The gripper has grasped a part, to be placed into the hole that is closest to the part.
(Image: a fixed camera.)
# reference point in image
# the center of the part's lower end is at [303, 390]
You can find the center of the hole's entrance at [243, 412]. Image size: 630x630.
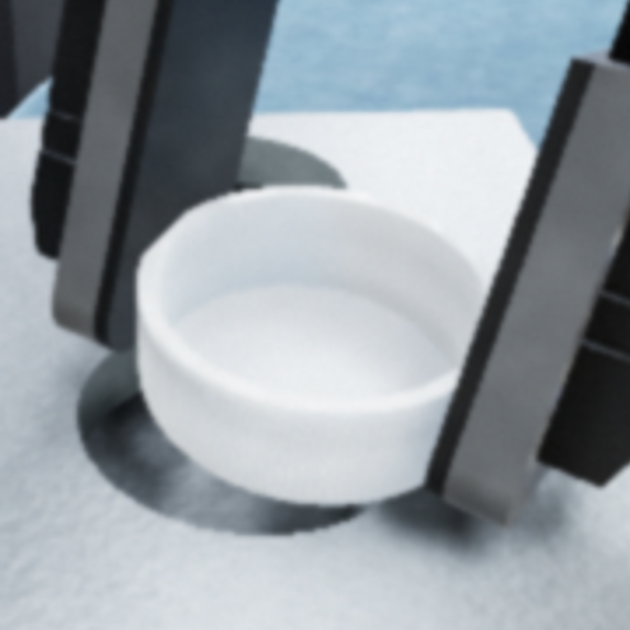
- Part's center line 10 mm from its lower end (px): [313, 311]
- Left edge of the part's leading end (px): [144, 372]
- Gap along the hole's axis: 3.3 mm
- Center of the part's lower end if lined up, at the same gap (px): [244, 386]
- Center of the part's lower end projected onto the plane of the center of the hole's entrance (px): [301, 417]
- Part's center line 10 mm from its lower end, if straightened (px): [310, 305]
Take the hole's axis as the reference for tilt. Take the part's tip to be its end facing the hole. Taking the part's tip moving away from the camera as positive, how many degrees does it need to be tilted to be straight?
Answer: -5°
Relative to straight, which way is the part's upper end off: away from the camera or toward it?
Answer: Its upper end is off toward the camera.
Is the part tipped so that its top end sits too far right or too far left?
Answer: right
